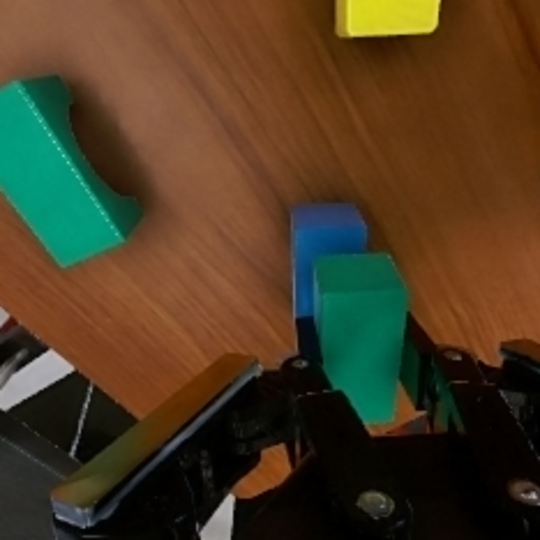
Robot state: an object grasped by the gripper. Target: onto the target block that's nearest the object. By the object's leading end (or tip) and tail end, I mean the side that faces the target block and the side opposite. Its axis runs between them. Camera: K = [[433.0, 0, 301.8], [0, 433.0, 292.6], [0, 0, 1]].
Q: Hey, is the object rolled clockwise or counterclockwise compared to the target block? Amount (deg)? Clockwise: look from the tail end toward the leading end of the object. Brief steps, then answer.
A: Across its leading end, its midline runs from x=313, y=321 to x=383, y=317
Matched to the target block, that would run from x=313, y=320 to x=383, y=317
So it's rolled about 0°
So: 0 deg
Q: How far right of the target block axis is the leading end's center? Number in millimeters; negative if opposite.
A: +5.1
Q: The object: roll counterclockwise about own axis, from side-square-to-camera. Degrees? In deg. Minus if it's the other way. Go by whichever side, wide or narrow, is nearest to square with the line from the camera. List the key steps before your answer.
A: Across its leading end, its midline runs from x=313, y=321 to x=383, y=317
Square to the camera, that would run from x=314, y=327 to x=382, y=310
So it's rolled about 14° clockwise
So: -14
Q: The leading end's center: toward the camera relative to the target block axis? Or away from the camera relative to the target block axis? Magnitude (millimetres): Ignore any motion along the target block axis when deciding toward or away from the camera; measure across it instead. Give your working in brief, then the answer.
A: Leading end at x=348, y=319, target block at x=329, y=294
Gap along the axis ≈ 9.7 mm
Pushed straight on, it lands at x=344, y=306
Its miss has a component of 15.8 px away from the camera
Scale that way ≈ 2.01 px/mm
Offset = 15.8 / 2.01 = 7.9 mm
So: Away, 7.9 mm
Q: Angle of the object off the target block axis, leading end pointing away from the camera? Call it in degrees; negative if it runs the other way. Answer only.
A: -1
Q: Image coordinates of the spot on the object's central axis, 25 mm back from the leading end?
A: x=358, y=358
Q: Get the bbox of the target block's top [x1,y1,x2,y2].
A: [292, 224, 367, 353]
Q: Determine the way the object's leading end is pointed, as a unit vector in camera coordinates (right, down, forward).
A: [-0.05, -0.51, 0.86]
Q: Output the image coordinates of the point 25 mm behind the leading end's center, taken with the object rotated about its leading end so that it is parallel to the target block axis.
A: x=359, y=357
